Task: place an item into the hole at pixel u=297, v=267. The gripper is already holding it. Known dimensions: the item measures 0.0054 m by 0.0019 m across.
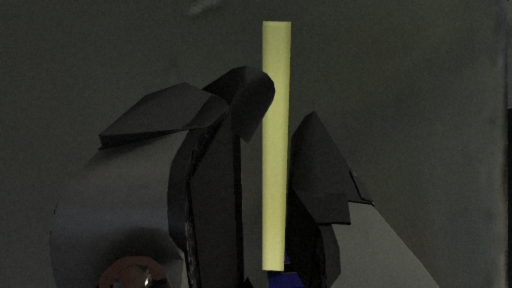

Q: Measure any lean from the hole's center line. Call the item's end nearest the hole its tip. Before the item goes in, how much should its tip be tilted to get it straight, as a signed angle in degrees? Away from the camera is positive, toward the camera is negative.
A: -13°
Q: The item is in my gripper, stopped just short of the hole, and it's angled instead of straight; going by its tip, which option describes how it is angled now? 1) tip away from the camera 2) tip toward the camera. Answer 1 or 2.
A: 1
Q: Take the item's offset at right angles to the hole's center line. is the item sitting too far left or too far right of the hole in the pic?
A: too far left
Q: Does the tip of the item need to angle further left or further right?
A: Further right
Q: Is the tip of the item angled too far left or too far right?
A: Too far left
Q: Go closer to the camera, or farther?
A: Farther.
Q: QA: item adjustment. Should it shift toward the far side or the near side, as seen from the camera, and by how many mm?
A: Far side, 1.4 mm
